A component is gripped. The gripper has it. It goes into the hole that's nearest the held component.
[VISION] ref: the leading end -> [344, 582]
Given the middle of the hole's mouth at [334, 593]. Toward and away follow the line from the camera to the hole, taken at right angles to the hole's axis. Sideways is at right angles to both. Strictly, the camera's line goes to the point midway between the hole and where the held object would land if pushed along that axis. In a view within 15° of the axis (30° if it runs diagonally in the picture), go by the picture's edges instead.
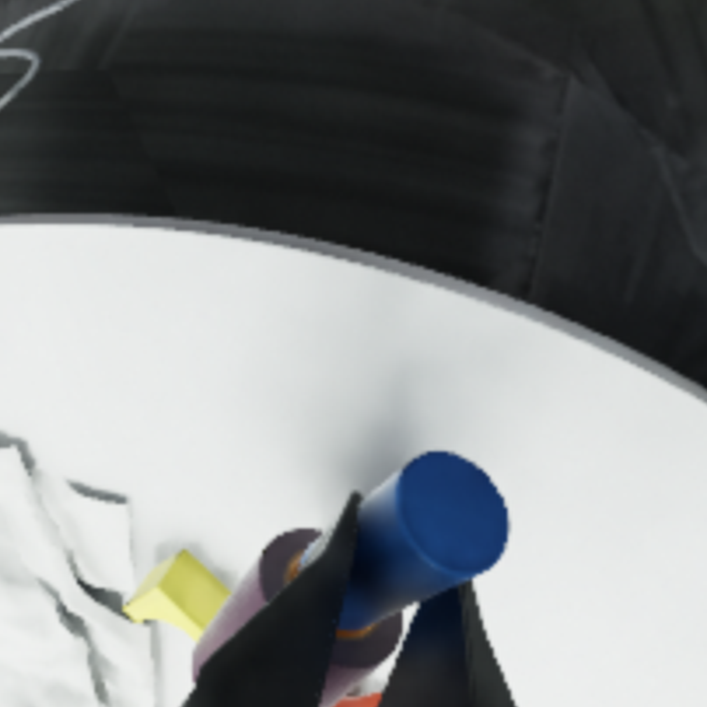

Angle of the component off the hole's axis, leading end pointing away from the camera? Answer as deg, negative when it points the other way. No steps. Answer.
20.9
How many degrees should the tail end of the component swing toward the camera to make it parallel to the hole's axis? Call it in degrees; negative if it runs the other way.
-20.9
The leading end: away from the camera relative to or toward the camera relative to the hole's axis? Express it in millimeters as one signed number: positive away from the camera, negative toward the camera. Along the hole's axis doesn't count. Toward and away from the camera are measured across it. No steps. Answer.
-2.6
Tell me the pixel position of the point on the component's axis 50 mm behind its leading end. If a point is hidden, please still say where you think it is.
[432, 528]
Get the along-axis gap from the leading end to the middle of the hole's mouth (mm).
8.3 mm
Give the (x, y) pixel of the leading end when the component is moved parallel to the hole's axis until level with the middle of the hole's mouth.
[330, 598]
